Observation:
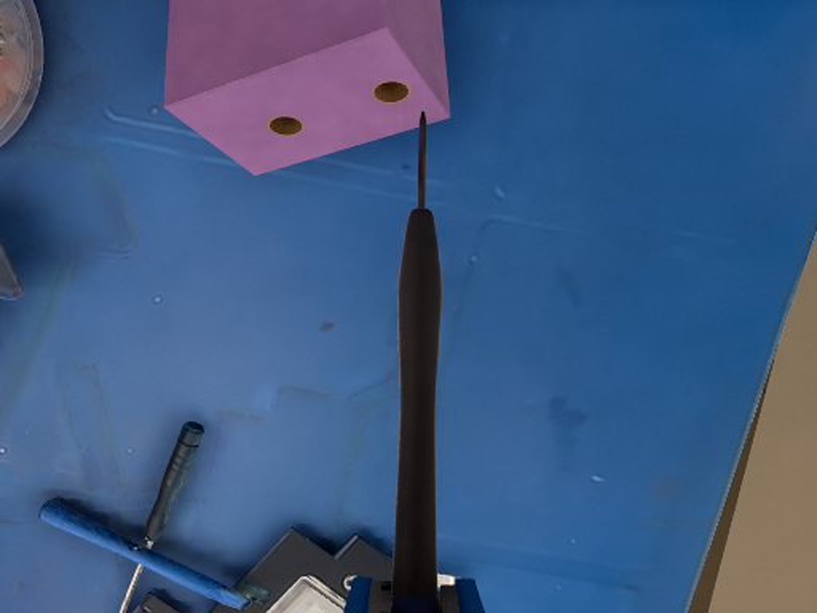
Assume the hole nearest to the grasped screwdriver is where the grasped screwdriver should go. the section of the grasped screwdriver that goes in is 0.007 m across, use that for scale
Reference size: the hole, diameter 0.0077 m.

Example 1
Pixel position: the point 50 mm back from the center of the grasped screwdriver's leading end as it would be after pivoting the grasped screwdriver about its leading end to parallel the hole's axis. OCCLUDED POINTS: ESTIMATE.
(438, 321)
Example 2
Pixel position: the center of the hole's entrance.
(391, 92)
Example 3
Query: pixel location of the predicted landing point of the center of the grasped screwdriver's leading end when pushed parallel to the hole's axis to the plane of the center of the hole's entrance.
(422, 97)
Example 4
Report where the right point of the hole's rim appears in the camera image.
(408, 91)
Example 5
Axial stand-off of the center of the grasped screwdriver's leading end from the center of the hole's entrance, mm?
4 mm
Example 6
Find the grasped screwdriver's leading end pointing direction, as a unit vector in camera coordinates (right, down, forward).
[0.02, -0.94, 0.33]
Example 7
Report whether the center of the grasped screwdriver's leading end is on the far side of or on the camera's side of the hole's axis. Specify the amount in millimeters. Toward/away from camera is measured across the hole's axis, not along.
Far side, 3 mm
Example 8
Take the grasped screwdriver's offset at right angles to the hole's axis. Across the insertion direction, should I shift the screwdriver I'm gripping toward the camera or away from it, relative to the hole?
I should shift it toward the camera.
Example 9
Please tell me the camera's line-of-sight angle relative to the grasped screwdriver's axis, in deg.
56.1°
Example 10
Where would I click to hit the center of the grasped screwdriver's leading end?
(423, 111)
